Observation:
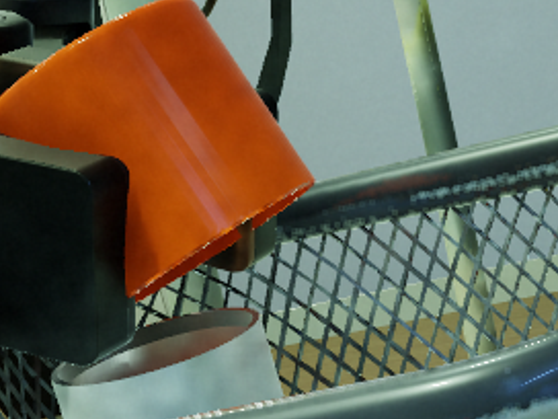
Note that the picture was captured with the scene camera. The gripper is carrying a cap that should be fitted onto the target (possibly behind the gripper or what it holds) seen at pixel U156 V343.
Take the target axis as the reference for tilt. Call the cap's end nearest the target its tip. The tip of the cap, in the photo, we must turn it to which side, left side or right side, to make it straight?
left
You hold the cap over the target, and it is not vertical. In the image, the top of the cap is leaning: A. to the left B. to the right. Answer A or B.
A
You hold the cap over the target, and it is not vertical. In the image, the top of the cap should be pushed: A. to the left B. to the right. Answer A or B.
B
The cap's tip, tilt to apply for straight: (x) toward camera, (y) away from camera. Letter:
y
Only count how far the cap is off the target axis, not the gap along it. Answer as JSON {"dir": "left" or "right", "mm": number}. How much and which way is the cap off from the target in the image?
{"dir": "right", "mm": 9}
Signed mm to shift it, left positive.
9 mm
